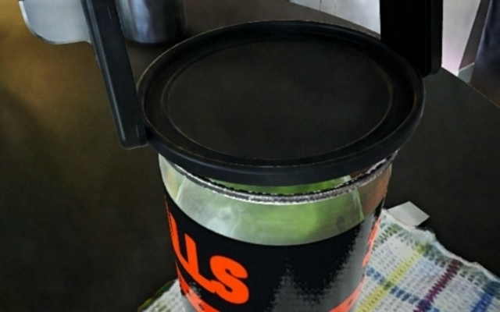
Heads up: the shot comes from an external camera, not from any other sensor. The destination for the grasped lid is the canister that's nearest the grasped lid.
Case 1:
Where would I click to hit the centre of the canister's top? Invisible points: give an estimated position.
[276, 107]
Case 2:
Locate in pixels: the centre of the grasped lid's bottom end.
[276, 94]
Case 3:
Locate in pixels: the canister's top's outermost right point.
[404, 112]
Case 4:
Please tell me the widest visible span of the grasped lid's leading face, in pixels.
286
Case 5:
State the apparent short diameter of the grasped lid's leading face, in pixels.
156
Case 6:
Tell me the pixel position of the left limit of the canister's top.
[152, 102]
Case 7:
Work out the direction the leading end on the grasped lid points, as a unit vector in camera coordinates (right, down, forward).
[0.06, 0.77, 0.63]
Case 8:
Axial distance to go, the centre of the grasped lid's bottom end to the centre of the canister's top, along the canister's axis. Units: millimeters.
4.8 mm
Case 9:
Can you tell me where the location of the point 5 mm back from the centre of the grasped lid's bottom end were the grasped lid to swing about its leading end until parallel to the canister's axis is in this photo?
[277, 79]
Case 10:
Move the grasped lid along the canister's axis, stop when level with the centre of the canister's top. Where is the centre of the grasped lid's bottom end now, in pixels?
[276, 107]
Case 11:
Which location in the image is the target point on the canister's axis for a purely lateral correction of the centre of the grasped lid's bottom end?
[277, 94]
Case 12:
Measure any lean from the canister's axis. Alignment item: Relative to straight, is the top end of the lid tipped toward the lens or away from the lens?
The top end is tipped 2° away from the lens.
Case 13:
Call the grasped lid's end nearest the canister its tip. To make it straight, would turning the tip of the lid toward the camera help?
No
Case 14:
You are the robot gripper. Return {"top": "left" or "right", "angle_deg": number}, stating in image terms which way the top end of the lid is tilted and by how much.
{"top": "left", "angle_deg": 3}
